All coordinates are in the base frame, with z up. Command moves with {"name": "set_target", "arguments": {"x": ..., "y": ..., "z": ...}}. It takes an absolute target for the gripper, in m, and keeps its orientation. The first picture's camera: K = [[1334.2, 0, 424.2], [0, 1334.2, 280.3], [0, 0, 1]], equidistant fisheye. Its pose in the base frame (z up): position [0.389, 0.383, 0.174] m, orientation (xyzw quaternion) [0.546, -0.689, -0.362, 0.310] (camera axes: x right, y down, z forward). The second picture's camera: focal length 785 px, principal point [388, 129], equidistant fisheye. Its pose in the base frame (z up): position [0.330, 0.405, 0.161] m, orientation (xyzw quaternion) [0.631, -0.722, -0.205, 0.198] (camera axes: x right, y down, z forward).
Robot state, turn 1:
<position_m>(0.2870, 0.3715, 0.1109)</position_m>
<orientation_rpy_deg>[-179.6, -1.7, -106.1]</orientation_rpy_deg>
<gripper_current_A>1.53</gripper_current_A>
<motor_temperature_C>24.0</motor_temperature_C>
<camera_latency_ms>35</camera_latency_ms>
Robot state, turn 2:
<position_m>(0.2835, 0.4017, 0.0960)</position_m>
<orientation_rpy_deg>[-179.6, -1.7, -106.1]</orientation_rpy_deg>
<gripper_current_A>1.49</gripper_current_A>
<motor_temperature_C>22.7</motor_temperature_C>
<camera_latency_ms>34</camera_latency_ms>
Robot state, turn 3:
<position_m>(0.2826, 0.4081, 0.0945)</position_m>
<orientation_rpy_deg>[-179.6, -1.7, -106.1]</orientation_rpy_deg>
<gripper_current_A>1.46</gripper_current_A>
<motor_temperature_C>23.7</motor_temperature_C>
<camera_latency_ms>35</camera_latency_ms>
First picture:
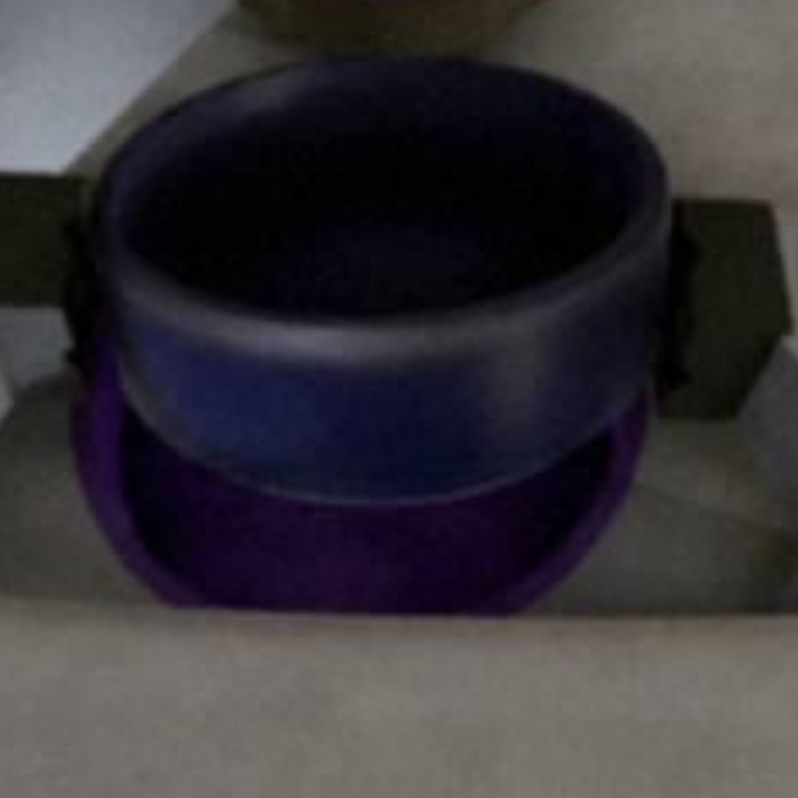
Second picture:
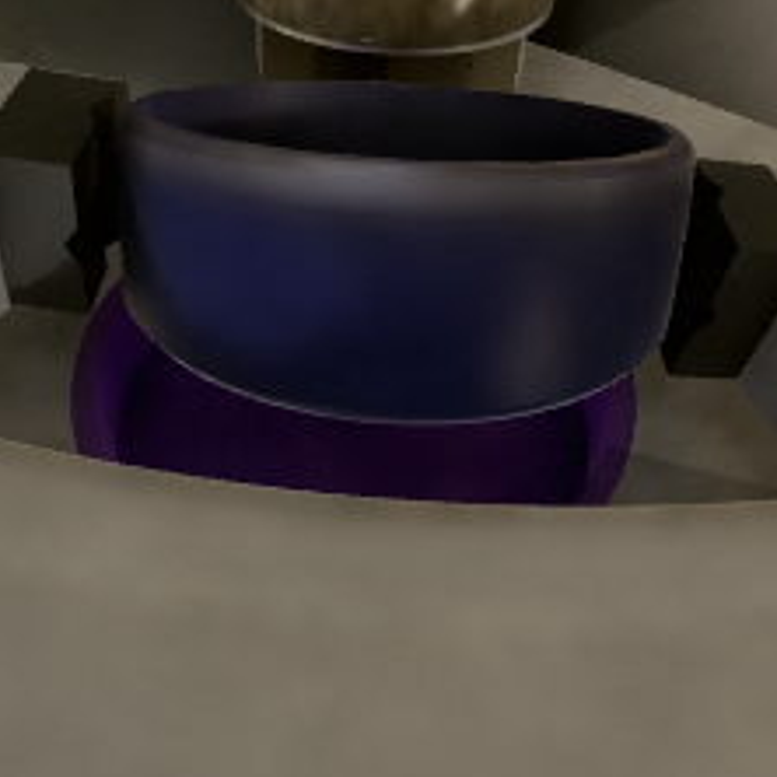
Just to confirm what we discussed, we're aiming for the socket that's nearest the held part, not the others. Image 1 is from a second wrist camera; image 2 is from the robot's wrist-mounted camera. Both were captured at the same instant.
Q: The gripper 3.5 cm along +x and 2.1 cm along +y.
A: {"name": "set_target", "arguments": {"x": 0.3176, "y": 0.4291, "z": 0.0945}}

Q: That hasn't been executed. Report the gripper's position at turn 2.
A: (0.2835, 0.4017, 0.0960)

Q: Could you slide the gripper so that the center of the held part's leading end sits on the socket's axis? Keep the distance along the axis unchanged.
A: {"name": "set_target", "arguments": {"x": 0.2833, "y": 0.4125, "z": 0.0936}}
